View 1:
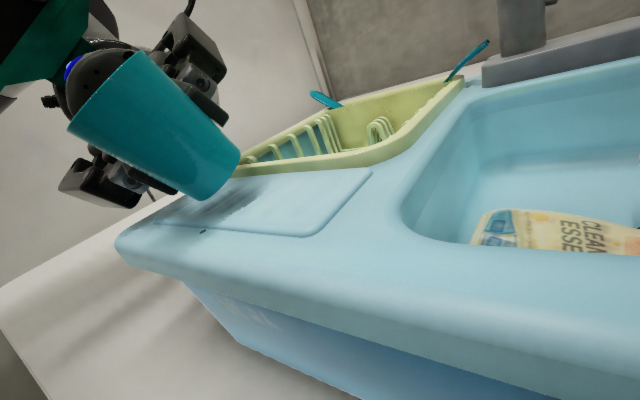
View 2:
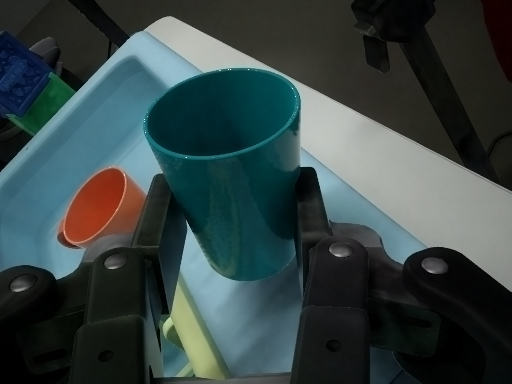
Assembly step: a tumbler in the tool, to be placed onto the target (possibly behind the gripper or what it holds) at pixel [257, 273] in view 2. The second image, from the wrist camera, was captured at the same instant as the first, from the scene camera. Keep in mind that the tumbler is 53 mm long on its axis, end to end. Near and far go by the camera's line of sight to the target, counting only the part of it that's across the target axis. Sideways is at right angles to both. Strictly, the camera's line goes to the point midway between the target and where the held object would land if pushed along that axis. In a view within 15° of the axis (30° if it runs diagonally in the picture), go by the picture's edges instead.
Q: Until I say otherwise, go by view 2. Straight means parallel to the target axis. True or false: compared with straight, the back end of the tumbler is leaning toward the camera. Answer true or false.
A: true
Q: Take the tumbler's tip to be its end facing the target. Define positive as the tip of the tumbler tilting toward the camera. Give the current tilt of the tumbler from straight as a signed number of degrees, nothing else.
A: -13
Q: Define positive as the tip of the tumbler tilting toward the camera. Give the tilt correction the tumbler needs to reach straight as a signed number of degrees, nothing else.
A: 13
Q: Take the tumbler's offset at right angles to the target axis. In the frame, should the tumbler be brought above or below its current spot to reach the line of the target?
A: Below
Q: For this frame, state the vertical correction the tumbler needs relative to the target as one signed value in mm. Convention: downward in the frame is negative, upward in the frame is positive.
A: -6.5 mm
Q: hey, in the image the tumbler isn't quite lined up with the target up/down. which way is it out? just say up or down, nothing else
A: up
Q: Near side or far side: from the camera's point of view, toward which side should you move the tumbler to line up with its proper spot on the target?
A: Far side
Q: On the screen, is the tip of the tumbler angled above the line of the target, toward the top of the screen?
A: No
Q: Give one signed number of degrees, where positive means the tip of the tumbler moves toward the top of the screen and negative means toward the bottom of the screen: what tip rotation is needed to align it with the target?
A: 24
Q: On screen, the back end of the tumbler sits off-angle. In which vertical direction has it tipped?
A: Up
